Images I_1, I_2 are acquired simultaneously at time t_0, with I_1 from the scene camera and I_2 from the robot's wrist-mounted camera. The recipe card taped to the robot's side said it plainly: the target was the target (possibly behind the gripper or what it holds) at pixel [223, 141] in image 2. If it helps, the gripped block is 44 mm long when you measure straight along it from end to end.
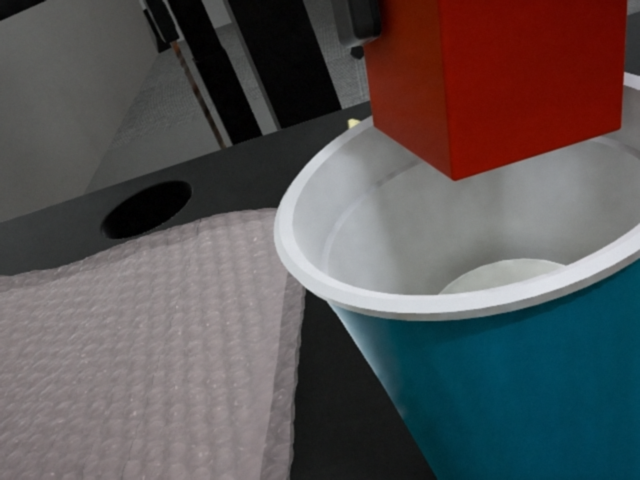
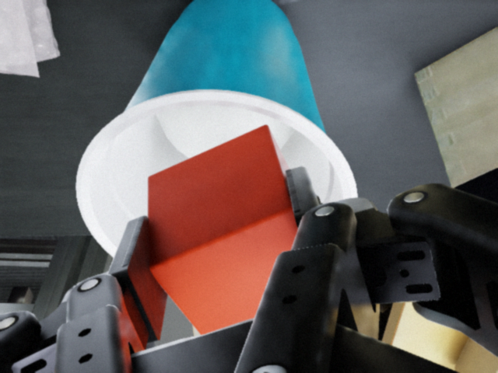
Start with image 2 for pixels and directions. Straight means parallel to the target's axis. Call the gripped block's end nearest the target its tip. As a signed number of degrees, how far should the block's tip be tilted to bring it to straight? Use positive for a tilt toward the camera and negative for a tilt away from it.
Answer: +6.0°

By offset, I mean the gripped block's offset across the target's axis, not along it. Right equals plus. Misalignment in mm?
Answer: 5.5 mm

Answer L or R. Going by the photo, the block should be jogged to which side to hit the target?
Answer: L

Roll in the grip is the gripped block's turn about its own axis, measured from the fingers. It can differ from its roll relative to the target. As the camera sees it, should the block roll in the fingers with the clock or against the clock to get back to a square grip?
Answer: with the clock

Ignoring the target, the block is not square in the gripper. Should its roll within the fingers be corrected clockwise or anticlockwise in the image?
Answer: Clockwise

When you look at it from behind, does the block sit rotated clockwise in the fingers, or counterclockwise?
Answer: counterclockwise

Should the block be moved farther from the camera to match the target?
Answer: Yes

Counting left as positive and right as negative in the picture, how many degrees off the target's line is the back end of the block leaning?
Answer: -9.1°

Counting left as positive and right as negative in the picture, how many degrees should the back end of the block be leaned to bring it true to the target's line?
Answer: 9.1°

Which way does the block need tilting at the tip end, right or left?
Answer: Right
